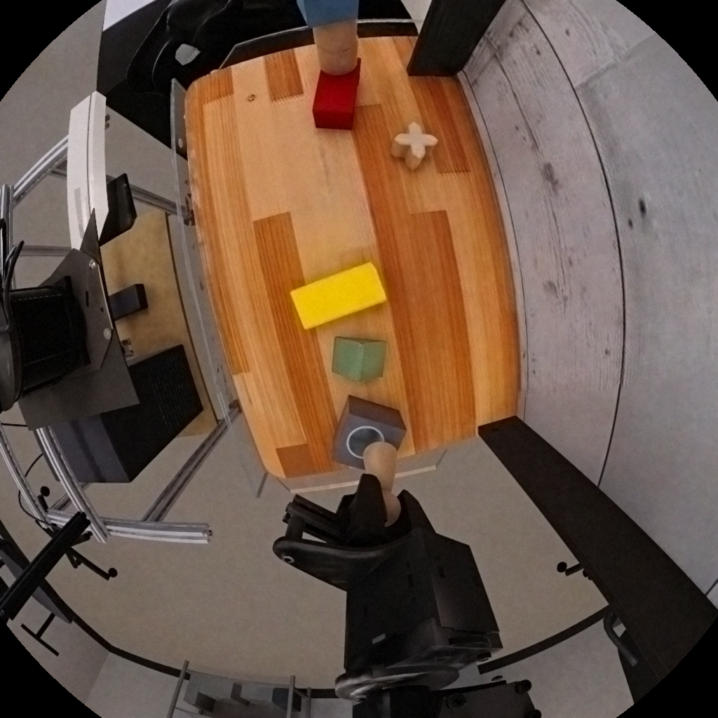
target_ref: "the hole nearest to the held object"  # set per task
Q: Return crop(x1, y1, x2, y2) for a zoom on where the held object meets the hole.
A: crop(330, 410, 430, 510)
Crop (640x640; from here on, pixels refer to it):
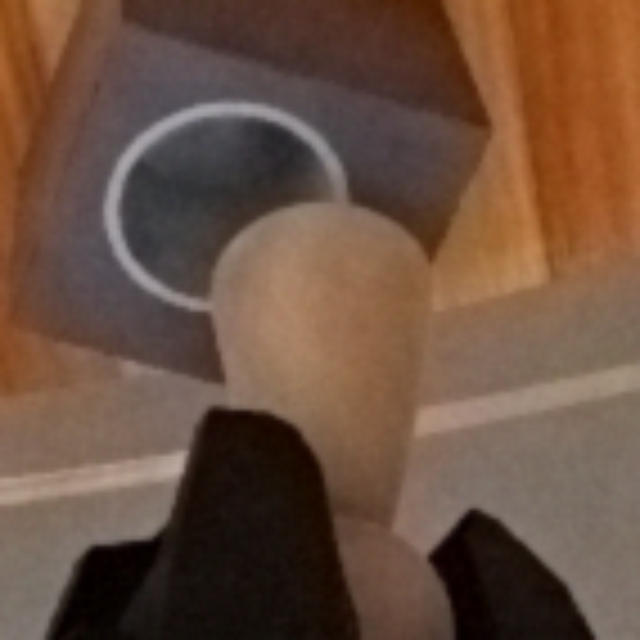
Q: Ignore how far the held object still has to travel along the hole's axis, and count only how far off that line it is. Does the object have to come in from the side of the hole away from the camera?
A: Yes
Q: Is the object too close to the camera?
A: No.
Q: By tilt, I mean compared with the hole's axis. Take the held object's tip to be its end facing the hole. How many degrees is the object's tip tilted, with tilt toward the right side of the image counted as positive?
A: 5°
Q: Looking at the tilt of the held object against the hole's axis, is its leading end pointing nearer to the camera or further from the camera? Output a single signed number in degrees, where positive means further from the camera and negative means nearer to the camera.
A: -3
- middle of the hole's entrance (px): (227, 210)
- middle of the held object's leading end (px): (322, 294)
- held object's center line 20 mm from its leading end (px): (326, 411)
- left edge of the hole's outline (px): (119, 226)
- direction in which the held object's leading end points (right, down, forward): [0.04, -0.30, 0.95]
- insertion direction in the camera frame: [-0.04, -0.24, 0.97]
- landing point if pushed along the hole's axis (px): (306, 210)
